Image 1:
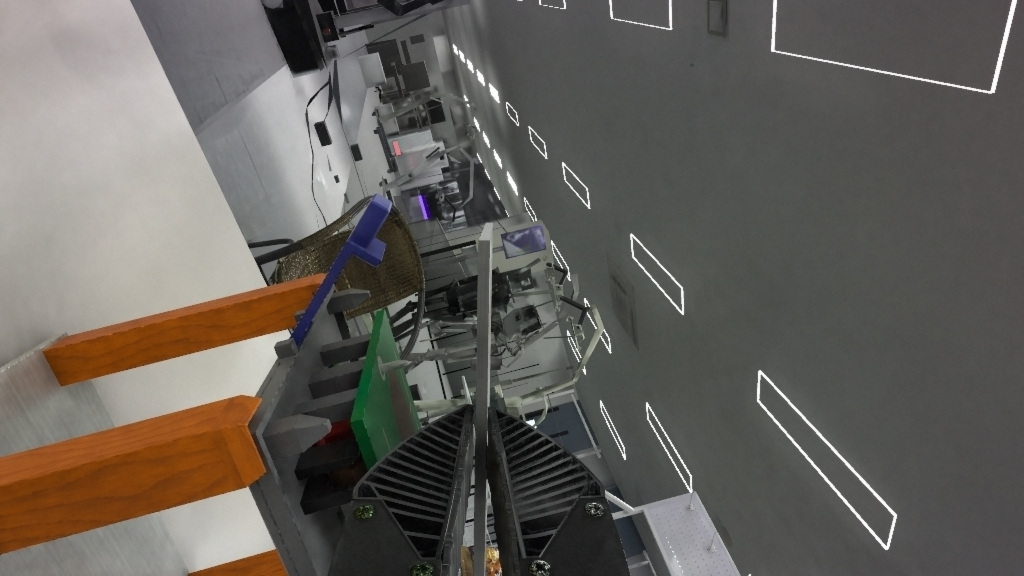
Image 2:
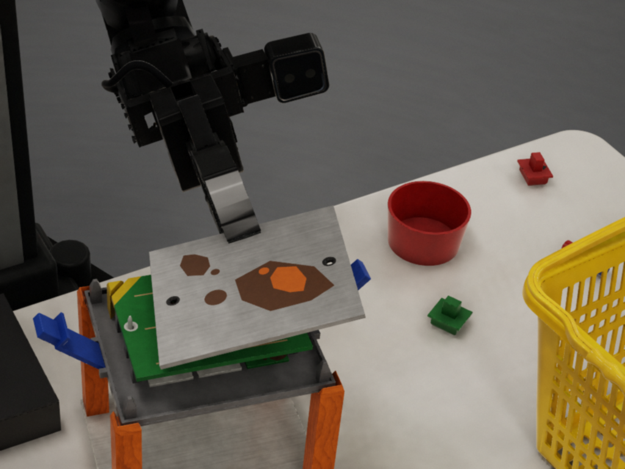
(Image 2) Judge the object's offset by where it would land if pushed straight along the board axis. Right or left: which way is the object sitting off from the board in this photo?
right

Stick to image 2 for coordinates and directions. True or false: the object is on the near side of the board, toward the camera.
True

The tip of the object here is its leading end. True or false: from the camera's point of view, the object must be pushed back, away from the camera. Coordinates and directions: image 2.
True

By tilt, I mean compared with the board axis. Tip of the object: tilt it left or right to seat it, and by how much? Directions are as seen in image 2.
Left by 15°

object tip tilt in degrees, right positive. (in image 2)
15

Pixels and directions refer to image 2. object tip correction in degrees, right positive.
-15

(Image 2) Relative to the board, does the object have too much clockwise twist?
Yes.

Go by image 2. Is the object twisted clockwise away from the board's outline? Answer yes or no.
Yes

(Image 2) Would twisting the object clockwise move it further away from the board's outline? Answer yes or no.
Yes

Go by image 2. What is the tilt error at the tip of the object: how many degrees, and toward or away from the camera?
3° toward the camera

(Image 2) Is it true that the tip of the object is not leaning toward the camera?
No

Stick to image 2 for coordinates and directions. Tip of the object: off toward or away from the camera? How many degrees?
Toward, 3°
